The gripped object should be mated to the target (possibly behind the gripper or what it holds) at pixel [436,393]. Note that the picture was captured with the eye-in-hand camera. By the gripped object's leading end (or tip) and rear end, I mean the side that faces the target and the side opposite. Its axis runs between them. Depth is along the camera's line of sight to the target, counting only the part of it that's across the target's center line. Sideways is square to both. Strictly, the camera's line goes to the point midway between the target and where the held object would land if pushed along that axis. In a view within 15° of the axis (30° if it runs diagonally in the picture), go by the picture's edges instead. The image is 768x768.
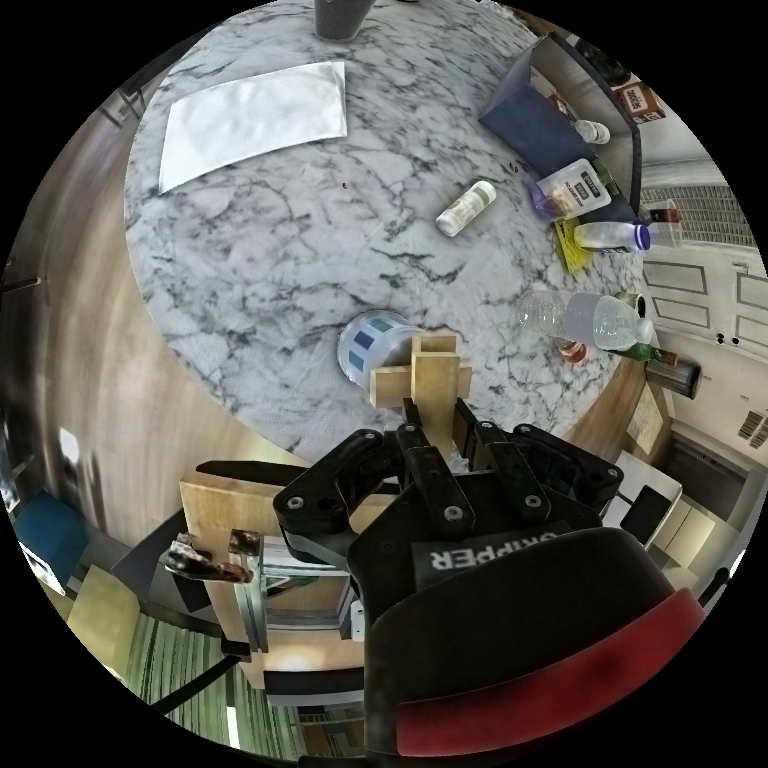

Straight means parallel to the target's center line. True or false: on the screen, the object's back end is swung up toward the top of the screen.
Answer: False

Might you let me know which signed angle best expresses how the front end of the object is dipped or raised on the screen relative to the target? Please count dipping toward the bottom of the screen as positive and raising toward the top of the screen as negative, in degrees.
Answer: -9°

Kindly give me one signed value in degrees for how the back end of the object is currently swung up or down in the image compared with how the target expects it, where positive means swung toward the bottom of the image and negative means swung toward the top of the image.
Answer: +9°

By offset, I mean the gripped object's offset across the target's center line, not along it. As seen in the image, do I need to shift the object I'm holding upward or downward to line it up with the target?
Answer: upward

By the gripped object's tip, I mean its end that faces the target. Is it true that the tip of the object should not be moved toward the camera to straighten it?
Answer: No

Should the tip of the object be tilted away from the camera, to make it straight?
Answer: No

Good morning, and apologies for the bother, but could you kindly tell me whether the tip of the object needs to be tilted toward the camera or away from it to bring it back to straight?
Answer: Toward
